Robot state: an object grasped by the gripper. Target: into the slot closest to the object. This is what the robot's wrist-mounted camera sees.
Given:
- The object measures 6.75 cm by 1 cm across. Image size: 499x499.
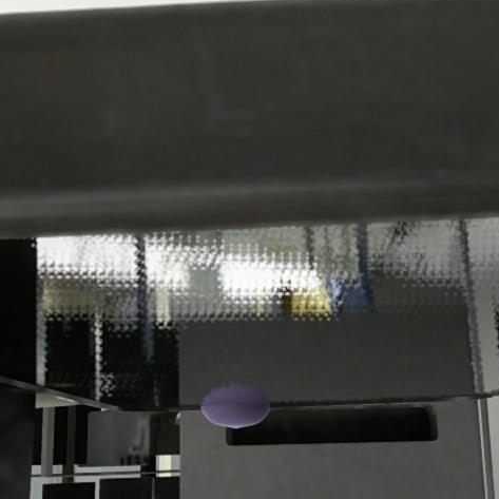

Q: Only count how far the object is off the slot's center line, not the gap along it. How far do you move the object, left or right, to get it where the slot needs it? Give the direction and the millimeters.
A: 5.9 mm right

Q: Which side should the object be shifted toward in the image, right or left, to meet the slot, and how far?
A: Right, 5.9 mm

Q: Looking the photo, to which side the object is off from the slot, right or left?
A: Left

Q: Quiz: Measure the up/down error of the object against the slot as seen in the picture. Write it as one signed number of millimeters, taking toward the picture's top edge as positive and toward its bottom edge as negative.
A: +3.2 mm

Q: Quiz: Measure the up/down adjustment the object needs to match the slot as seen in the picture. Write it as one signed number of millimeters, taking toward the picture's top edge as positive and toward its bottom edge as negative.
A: -3.2 mm
